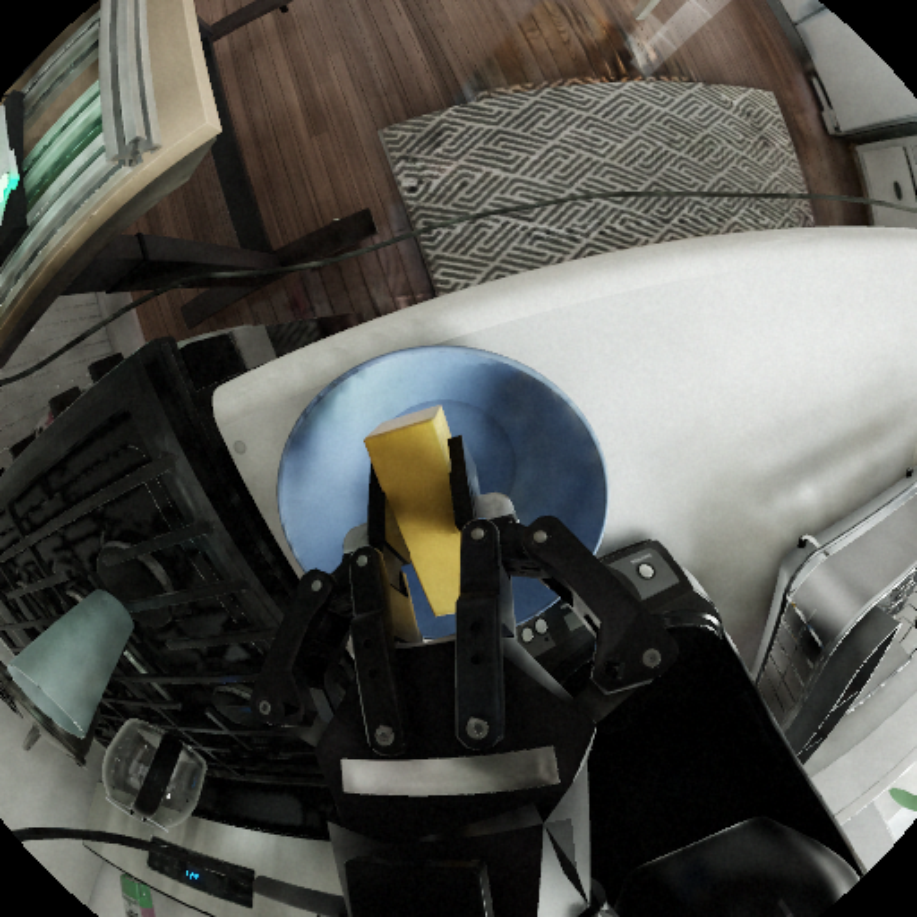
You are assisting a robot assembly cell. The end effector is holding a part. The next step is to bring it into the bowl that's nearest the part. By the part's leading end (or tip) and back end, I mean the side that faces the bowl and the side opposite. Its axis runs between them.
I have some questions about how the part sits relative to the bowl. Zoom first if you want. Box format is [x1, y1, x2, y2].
[160, 170, 730, 740]
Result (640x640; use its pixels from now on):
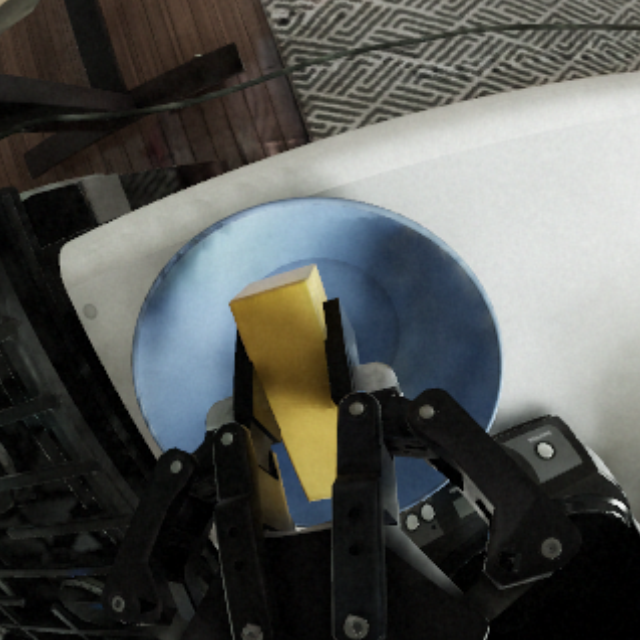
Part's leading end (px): [314, 372]
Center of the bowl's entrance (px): [317, 397]
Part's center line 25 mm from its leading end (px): [308, 401]
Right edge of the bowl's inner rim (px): [496, 399]
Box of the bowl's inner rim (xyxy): [136, 205, 499, 524]
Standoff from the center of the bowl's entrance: 12.5 mm
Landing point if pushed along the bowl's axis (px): [315, 357]

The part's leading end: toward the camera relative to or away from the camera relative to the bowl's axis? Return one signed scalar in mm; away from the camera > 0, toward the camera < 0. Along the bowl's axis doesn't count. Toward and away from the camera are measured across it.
-19.1

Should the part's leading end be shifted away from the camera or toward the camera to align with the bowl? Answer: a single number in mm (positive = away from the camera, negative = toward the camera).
19.1

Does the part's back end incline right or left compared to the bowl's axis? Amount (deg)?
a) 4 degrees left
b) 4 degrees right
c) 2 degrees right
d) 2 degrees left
a

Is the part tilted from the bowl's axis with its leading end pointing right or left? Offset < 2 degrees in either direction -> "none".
Right

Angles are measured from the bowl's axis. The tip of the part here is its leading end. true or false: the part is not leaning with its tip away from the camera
false

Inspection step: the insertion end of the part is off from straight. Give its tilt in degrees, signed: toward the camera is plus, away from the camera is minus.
-4°
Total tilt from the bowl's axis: 6 degrees
